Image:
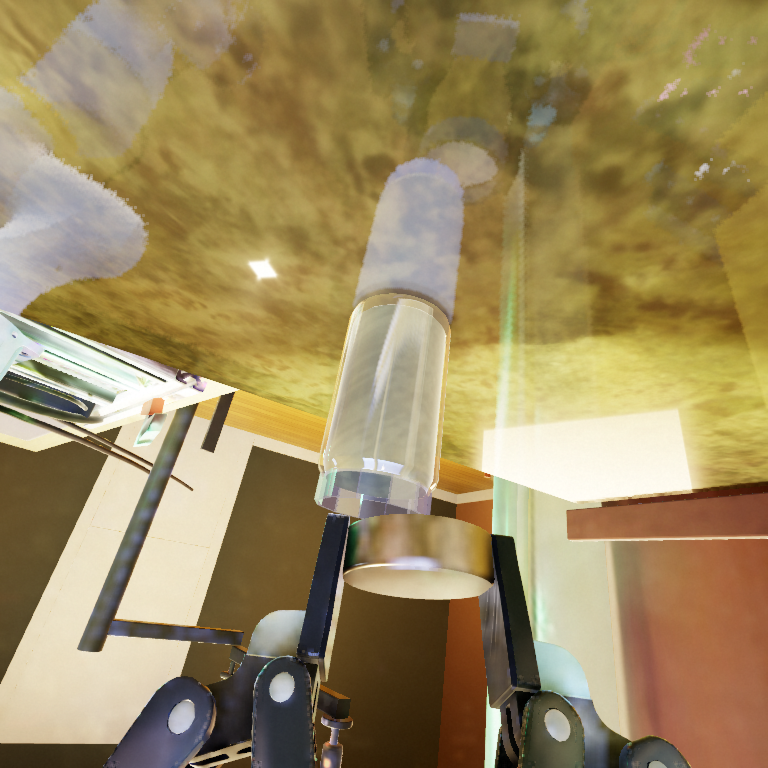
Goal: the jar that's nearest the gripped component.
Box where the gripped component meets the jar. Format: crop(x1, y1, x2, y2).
crop(270, 310, 670, 710)
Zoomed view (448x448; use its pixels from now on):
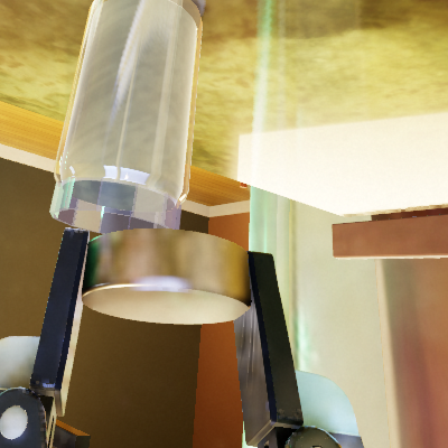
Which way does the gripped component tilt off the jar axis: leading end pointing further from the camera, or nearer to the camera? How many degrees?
Further, 11°
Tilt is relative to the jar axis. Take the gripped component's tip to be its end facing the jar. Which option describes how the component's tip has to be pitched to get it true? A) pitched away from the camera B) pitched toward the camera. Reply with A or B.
B
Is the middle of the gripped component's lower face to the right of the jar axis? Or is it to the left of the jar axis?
Right
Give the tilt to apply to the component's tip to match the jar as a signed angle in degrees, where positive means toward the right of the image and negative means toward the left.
+5°
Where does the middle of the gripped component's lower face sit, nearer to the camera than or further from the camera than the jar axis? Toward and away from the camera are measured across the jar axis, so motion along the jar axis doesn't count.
Nearer
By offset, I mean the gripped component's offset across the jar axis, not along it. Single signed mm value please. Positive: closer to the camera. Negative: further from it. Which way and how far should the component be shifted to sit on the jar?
-7.6
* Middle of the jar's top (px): (113, 226)
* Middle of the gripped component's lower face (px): (165, 257)
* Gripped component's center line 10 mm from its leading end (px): (164, 296)
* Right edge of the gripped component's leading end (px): (247, 263)
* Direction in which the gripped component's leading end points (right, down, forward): [0.07, -0.79, 0.61]
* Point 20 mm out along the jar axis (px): (101, 299)
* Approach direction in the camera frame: [0.15, -0.88, 0.44]
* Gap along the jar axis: 7.1 mm
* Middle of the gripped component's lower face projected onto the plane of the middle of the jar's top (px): (167, 230)
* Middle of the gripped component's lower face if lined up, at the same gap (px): (109, 251)
